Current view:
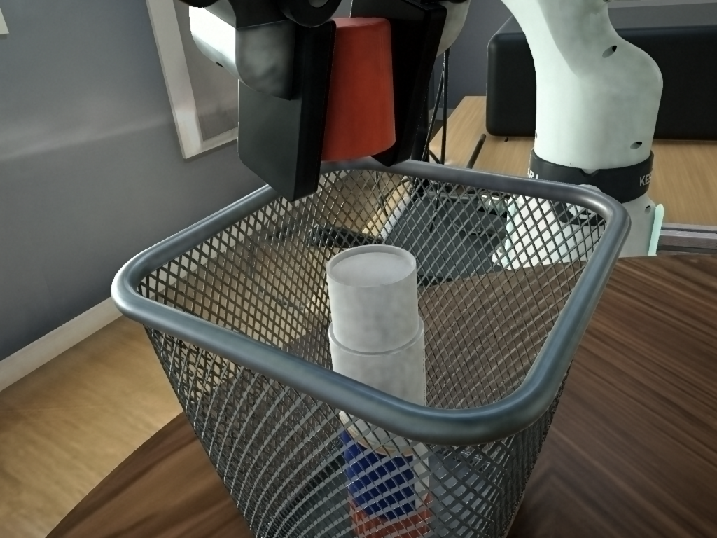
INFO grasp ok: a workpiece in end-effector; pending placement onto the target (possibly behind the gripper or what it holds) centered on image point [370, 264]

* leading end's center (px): (338, 144)
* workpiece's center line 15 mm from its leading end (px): (332, 77)
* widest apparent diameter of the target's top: 90 px
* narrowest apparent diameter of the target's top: 43 px
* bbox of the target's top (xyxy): [326, 244, 415, 287]
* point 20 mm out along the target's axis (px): (364, 190)
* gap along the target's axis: 30.7 mm
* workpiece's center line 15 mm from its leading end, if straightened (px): (331, 77)
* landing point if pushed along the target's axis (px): (349, 260)
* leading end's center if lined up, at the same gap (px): (361, 146)
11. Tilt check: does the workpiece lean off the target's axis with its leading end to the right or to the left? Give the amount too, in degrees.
left, 1°
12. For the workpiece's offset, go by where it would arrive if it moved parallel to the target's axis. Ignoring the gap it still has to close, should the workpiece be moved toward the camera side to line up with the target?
Yes
